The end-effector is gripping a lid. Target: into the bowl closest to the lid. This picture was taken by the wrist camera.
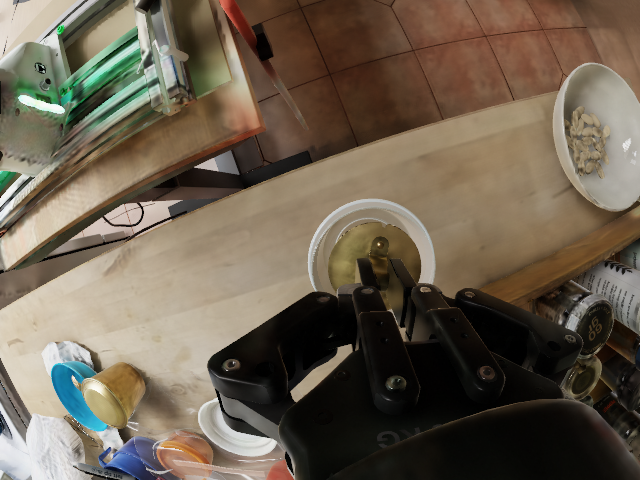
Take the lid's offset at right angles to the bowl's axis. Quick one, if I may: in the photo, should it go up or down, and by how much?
Down, 4.4 mm
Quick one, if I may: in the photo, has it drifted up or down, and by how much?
Up, 4.4 mm
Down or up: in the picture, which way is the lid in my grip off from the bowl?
up
